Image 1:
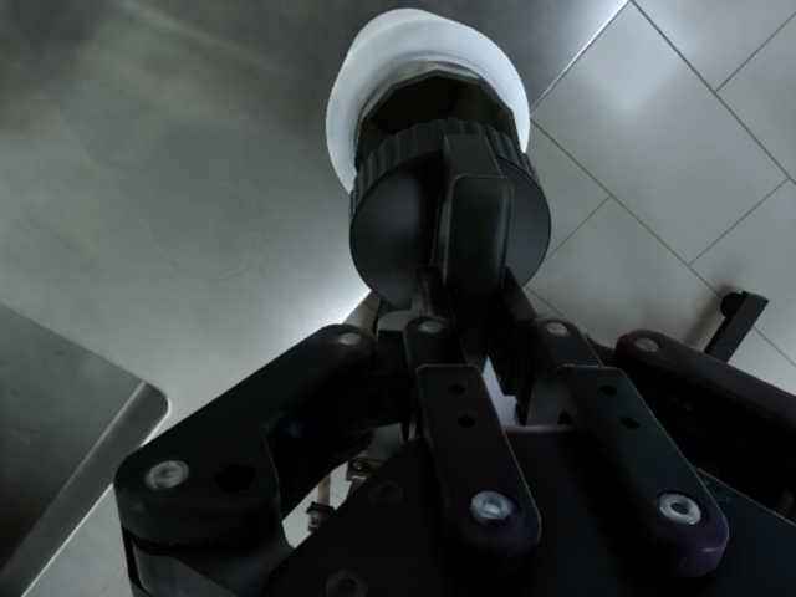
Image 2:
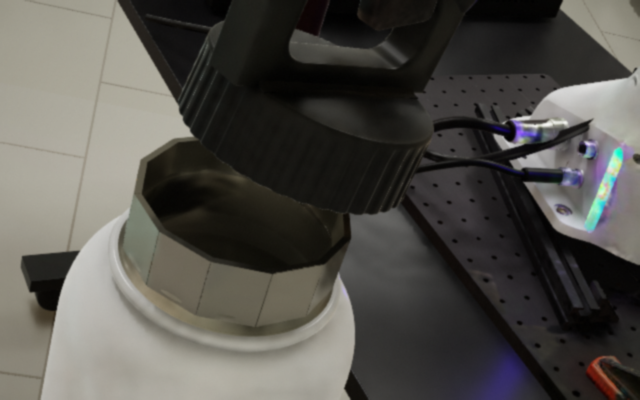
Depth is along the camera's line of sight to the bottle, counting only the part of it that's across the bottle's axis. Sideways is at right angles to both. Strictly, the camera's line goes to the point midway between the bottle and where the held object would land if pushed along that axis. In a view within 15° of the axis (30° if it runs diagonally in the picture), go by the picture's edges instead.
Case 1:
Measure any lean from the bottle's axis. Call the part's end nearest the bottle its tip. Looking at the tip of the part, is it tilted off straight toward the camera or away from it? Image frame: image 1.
Toward
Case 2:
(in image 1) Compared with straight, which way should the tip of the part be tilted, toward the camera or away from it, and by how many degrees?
Away from the camera, 11°
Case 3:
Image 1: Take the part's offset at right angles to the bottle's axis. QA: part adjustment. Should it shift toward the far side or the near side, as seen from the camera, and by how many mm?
Near side, 14.4 mm
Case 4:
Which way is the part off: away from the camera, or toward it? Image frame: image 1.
away
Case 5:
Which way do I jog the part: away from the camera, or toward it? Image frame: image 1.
toward
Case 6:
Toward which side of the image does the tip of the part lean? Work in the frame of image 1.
Right
